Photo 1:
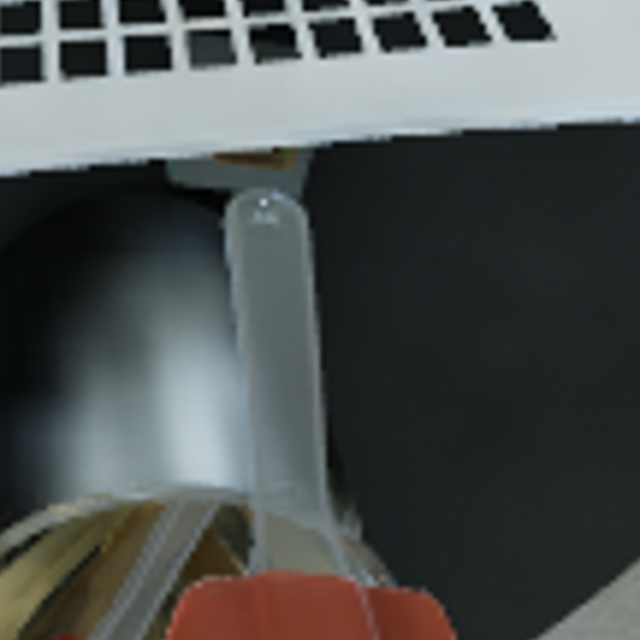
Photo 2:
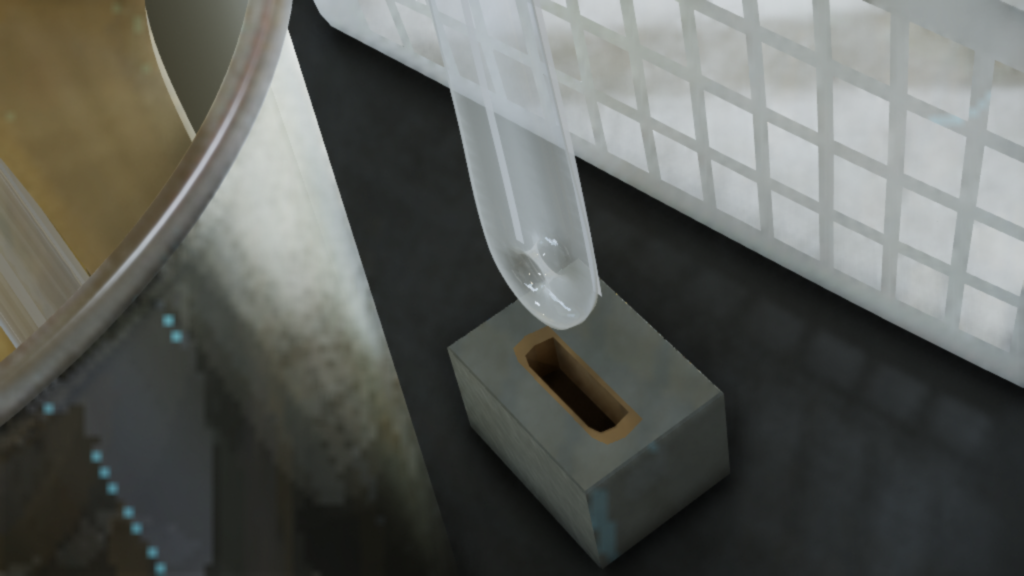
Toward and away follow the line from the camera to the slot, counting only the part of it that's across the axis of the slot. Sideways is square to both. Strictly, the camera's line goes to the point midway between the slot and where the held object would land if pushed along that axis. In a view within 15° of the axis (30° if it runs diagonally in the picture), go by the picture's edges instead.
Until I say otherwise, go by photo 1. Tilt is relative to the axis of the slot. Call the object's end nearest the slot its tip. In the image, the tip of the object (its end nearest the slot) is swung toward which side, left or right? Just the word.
right
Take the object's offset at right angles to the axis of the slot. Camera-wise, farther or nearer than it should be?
Farther
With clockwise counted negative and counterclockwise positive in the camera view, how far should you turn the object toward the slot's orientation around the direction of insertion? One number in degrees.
-6°
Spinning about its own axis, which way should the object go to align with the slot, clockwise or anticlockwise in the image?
It should go clockwise.
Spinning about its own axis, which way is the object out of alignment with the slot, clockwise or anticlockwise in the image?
It's out anticlockwise.
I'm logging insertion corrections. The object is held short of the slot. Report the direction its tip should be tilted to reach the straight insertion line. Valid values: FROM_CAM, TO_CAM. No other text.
TO_CAM
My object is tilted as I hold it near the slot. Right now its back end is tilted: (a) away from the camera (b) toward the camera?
b
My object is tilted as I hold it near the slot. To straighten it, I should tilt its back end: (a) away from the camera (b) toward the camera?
a
